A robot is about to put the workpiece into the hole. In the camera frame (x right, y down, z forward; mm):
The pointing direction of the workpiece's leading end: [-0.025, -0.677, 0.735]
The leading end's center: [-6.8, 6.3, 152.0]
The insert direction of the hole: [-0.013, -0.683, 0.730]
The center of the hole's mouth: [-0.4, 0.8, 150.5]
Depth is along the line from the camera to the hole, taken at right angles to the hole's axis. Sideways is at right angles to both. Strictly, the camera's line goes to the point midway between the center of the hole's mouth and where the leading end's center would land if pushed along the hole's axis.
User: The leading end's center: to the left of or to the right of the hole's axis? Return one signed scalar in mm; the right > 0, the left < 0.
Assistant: -6.4

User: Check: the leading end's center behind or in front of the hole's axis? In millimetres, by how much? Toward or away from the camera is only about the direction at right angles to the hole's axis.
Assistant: Behind, 5.1 mm

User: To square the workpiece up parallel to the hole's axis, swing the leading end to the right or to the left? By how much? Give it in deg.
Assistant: Right, 1°

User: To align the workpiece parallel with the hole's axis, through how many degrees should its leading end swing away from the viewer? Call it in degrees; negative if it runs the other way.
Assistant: 0
